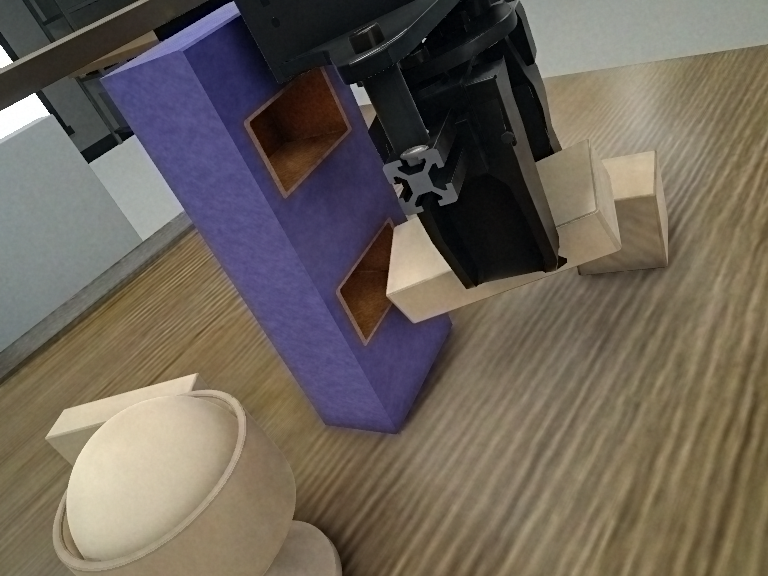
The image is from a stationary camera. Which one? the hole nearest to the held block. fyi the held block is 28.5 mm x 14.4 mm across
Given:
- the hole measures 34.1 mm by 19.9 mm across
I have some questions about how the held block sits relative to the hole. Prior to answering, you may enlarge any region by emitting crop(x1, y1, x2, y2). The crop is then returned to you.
crop(240, 20, 710, 490)
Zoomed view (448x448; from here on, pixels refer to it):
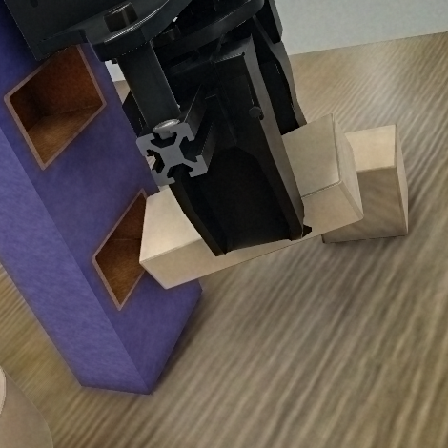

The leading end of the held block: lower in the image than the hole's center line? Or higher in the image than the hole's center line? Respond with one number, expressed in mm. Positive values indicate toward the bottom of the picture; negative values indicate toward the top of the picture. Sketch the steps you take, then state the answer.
Leading end at (155, 242), hole at (131, 247)
Gap along the axis ≈ 10.2 mm
Pushed straight in, it lands at (127, 243)
Its miss has a component of 3.6 px toward the top of the picture
Scale that way ≈ 3.13 px/mm
Offset = 3.6 / 3.13 = 1.2 mm
Answer: -1.2

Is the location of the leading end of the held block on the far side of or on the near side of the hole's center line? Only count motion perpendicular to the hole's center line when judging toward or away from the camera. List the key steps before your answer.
Leading end at (155, 242), hole at (131, 247)
Gap along the axis ≈ 10.2 mm
Pushed straight in, it lands at (127, 243)
Its miss has a component of 3.8 px to the near side
Scale that way ≈ 1.78 px/mm
Offset = 3.8 / 1.78 = 2.1 mm
Answer: near side

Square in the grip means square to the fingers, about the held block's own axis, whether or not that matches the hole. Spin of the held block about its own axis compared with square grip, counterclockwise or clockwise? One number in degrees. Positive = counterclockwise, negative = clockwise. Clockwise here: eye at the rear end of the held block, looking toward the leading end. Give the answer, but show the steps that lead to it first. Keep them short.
Across its leading end, its midline runs from (141, 228) to (168, 255)
Square in the fingers, that would run from (142, 224) to (167, 259)
So it's rolled about 14° counterclockwise
Answer: 14

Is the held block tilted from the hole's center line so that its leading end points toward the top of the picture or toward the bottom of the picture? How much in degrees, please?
18° down

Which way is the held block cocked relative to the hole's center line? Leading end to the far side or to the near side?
near side

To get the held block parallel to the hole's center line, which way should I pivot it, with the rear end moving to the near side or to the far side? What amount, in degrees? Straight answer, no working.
3° to the near side

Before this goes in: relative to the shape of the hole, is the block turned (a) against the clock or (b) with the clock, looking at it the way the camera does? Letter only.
a

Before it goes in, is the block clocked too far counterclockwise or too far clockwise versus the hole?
counterclockwise
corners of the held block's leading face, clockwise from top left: (146, 196), (171, 223), (164, 291), (136, 263)
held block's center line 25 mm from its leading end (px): (226, 213)
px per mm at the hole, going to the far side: 1.8
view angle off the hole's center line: 55°
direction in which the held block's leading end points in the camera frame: [-0.80, 0.32, 0.50]
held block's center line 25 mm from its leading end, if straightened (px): (229, 239)
